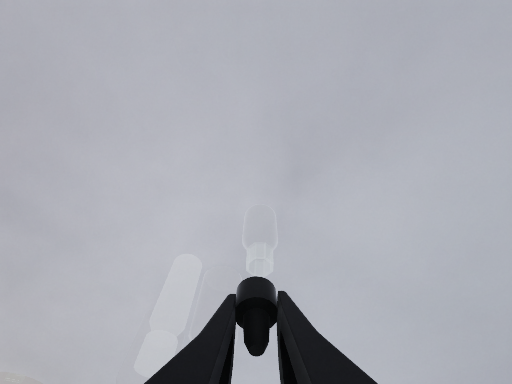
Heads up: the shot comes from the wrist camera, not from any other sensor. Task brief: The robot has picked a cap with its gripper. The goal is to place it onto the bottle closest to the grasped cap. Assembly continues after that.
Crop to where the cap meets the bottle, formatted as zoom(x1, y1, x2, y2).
zoom(170, 184, 370, 384)
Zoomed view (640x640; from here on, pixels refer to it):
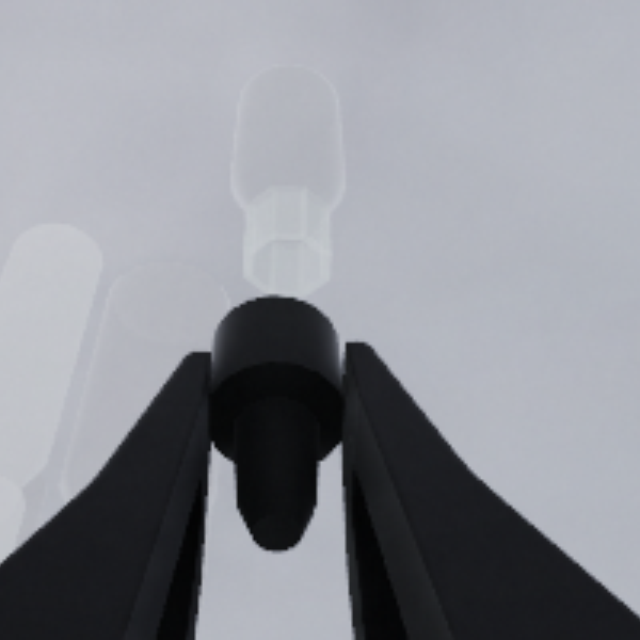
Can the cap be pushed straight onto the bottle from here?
No. Tilt the cap's tail end 10° away from the camera, pivoting on its leading end. Move the cap 1 mm right and 6 mm toward the camera. Then push it straight on.
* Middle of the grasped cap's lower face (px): (275, 348)
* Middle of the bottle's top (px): (286, 266)
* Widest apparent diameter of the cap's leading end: 128 px
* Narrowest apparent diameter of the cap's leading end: 103 px
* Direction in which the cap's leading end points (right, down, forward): [0.01, -0.32, 0.95]
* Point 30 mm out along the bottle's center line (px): (284, 452)
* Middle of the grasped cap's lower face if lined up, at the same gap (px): (286, 319)
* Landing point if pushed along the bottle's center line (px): (276, 294)
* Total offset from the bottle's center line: 6 mm
